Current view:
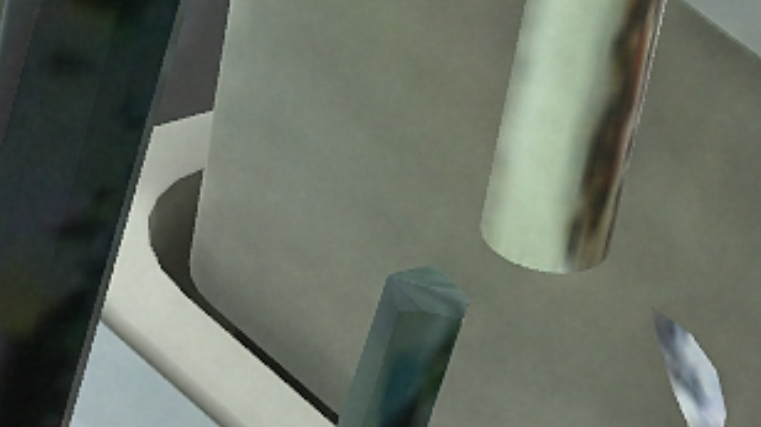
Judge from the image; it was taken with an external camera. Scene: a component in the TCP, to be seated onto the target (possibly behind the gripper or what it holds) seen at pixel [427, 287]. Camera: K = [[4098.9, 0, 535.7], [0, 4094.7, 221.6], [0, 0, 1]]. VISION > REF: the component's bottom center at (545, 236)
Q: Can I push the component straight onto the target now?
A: No. Swing the component's tail end 5° right, pivoting on its bottom. Shift the component 9.2 mm left and 2.2 mm farther from the camera. Then guide it straight on.
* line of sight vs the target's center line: 57°
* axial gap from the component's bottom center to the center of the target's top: 10.7 mm
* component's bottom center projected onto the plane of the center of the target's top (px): (516, 327)
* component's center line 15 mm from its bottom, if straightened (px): (586, 104)
